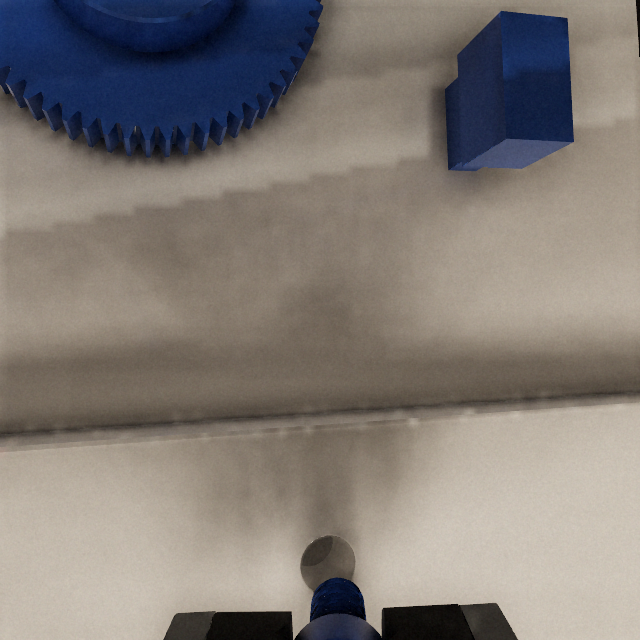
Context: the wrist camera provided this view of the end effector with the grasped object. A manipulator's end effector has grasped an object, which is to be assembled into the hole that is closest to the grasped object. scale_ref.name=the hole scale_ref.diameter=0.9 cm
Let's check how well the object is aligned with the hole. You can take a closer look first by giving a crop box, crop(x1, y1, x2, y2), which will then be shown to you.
crop(240, 490, 390, 640)
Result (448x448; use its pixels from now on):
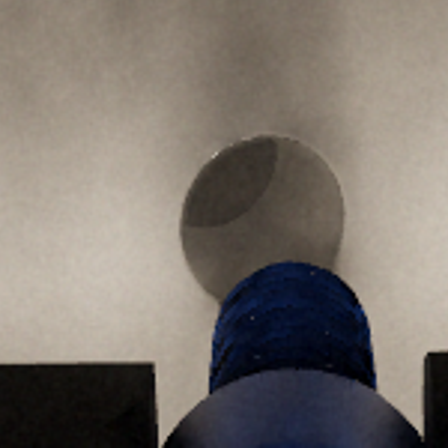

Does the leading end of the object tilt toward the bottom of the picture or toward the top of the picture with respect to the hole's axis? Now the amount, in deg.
0 degrees

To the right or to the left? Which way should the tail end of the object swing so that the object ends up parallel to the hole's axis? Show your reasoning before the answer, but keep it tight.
Leading end at (291, 337)
10 mm back along its center line: (293, 417)
If it were straight, that would be at (348, 414)
The difference has a component of 53.0 px to the left
At about 20.42 px/mm, that's 53.0 / 20.42 = 2.6 mm
Its tail end leans asin(2.6 / 10) = 15° that way, so its leading end points to the right
=> Right

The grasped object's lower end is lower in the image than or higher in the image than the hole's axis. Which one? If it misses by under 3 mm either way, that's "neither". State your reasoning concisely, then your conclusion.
Leading end at (291, 337), hole at (264, 223)
Gap along the axis ≈ 3.3 mm
Pushed straight in, it lands at (275, 315)
Its miss has a component of 93.4 px toward the bottom of the picture
Scale that way ≈ 18.91 px/mm
Offset = 93.4 / 18.91 = 4.9 mm
=> Lower

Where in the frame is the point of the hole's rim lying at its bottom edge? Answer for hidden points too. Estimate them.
(264, 308)

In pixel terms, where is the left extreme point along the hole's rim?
(182, 229)

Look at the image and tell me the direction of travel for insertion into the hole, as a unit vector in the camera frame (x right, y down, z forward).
[-0.24, 0.05, 0.97]

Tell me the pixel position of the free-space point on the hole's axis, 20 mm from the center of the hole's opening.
(378, 362)

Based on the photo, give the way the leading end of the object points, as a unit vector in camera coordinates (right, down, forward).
[0.02, 0.06, 1.00]
